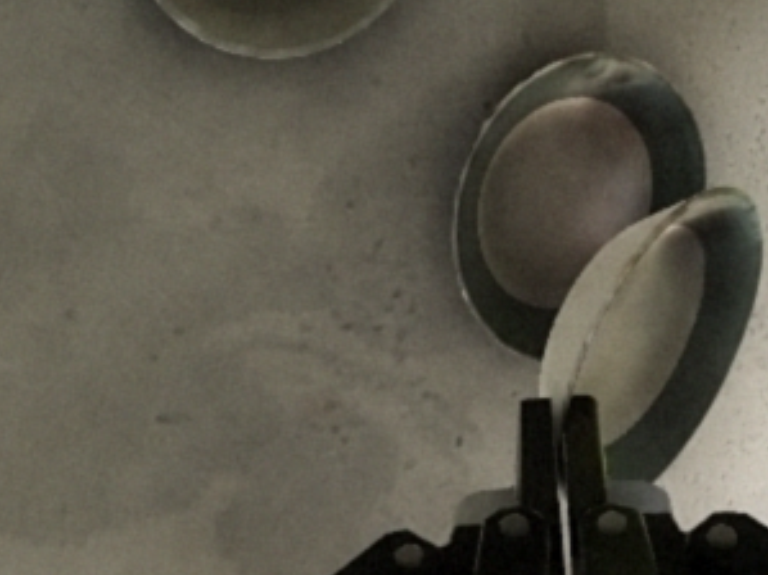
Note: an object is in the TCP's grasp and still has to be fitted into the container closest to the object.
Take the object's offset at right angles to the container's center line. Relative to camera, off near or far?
Near
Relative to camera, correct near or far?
Far
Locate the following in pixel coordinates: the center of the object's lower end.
[608, 327]
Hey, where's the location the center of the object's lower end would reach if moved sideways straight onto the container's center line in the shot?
[656, 232]
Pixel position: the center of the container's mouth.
[594, 211]
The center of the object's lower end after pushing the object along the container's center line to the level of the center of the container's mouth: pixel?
[550, 298]
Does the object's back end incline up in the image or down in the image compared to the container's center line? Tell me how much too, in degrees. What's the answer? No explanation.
2° down
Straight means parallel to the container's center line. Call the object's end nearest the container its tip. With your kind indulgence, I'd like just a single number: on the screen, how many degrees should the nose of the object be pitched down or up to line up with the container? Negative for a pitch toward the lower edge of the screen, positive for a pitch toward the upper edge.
-2°
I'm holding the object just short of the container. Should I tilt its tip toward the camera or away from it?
Away from the camera.
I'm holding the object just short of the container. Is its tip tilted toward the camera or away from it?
Toward the camera.
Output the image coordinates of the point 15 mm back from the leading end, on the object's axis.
[656, 350]
